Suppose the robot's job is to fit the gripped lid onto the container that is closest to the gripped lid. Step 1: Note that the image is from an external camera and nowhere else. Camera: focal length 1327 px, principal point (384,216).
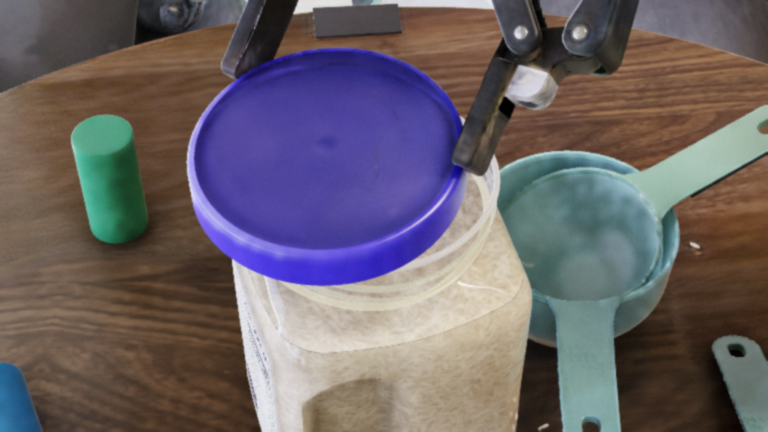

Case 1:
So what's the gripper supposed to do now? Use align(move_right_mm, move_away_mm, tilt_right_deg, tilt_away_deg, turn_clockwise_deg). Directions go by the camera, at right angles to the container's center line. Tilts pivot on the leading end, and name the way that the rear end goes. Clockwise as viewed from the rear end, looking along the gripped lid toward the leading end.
align(15.8, 9.1, 3, 5, 0)

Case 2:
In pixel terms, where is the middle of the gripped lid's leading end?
(329,174)

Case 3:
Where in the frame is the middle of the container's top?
(374,175)

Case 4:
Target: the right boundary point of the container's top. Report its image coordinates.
(500,171)

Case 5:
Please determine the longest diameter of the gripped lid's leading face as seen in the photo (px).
276

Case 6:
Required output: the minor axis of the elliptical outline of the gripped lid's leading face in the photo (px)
209

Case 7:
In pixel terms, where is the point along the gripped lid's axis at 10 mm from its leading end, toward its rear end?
(326,155)

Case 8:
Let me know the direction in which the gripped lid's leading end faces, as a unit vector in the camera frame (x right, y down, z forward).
[0.06, 0.62, 0.79]

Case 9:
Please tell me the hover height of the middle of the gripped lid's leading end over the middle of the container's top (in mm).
10.0

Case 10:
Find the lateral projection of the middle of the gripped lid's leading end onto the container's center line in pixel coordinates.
(374,154)

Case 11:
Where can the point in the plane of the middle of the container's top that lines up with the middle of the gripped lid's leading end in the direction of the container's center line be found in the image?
(330,194)
